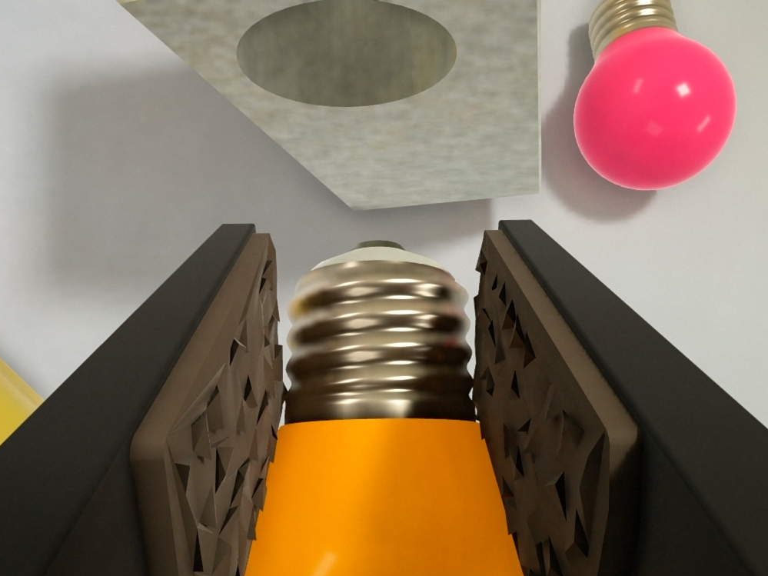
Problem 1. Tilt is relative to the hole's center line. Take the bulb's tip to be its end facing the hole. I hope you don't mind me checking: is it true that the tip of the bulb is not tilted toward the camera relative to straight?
Yes
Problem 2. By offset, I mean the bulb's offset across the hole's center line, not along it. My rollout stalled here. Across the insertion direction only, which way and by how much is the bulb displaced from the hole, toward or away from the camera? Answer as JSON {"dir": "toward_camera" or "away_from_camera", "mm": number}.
{"dir": "toward_camera", "mm": 6.1}
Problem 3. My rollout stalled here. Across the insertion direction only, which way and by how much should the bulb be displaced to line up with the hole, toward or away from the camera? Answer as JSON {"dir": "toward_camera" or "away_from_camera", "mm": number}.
{"dir": "away_from_camera", "mm": 6.1}
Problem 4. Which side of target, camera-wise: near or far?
Near.
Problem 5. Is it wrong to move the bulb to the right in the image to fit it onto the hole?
Yes
